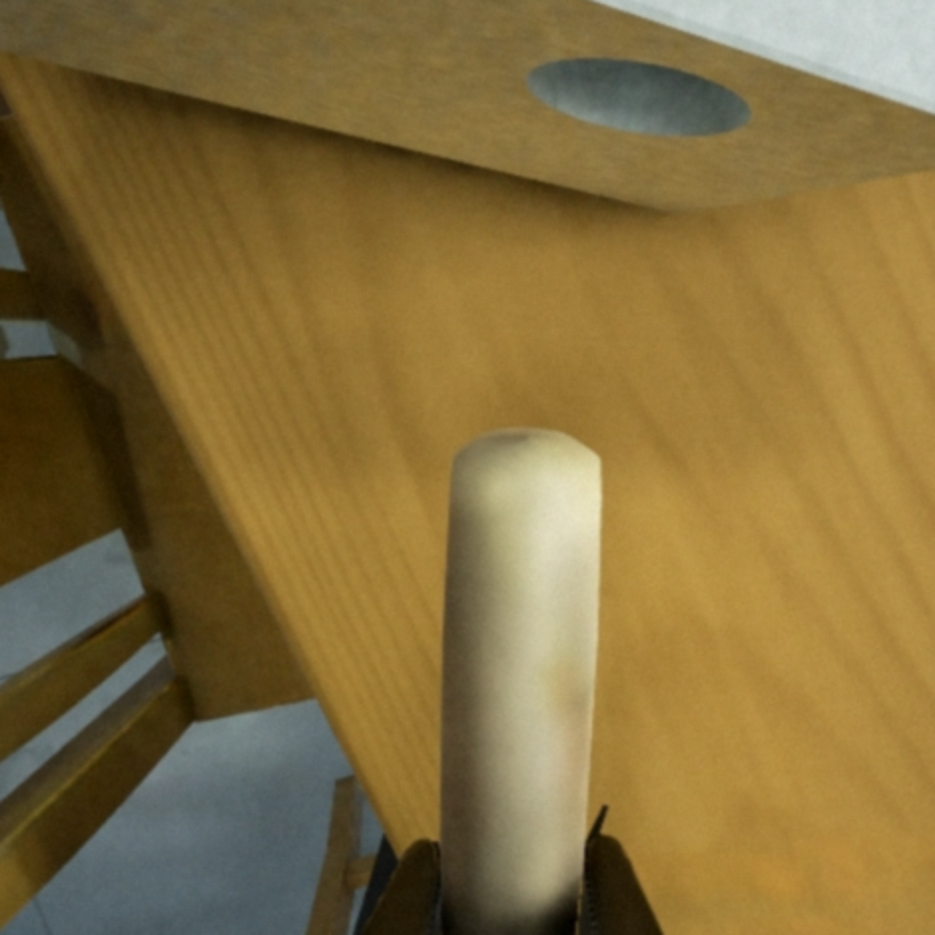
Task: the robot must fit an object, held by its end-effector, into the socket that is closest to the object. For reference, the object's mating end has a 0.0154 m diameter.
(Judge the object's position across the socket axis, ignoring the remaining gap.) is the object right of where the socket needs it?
no

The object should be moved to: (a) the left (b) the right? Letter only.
b

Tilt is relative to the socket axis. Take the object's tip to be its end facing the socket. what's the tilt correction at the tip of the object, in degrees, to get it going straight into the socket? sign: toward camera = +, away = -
-9°

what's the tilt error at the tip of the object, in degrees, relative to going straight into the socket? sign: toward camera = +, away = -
+9°

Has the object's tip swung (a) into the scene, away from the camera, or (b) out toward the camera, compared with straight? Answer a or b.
b

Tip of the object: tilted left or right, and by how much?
Left by 7°

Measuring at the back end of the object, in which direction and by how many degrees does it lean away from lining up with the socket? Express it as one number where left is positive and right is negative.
-7°
